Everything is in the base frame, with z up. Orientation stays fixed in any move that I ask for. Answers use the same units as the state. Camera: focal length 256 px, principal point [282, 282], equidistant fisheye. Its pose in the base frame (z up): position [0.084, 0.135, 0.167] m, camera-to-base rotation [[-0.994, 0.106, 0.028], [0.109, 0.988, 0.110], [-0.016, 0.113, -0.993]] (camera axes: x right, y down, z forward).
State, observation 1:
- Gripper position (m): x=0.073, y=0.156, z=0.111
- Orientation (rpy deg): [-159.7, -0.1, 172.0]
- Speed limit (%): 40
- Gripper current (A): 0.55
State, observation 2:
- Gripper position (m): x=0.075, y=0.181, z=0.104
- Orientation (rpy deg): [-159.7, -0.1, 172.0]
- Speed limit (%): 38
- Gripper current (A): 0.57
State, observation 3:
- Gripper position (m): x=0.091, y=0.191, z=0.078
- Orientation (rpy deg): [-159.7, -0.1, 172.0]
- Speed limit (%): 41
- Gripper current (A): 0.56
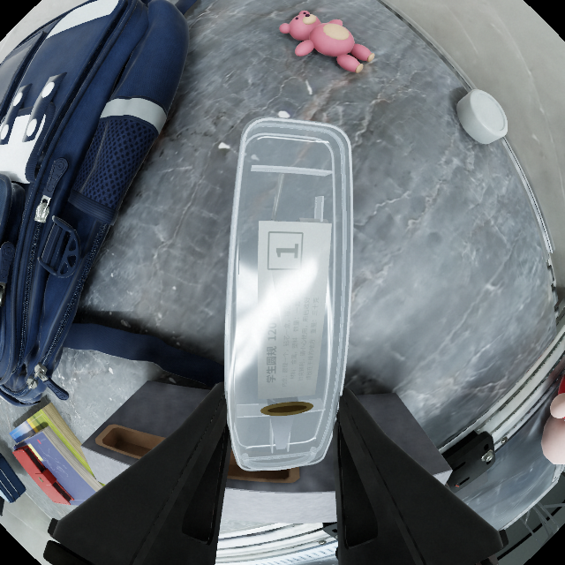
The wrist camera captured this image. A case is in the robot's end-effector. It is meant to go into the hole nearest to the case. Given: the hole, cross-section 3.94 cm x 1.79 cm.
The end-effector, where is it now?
x=0.091, y=0.191, z=0.078

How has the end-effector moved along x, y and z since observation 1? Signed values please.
x=0.018, y=0.035, z=-0.033

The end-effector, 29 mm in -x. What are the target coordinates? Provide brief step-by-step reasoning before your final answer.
Now at x=0.091, y=0.191, z=0.078
Move by x=-0.029, y=0.000, z=0.000
x: 0.091 - 0.029 = 0.062
y: 0.191 + 0.000 = 0.191
z: 0.078 + 0.000 = 0.078
So: x=0.062, y=0.191, z=0.078

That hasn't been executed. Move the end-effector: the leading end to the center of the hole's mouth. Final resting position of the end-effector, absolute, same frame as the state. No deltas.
x=0.105, y=0.189, z=0.077

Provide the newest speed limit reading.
41%
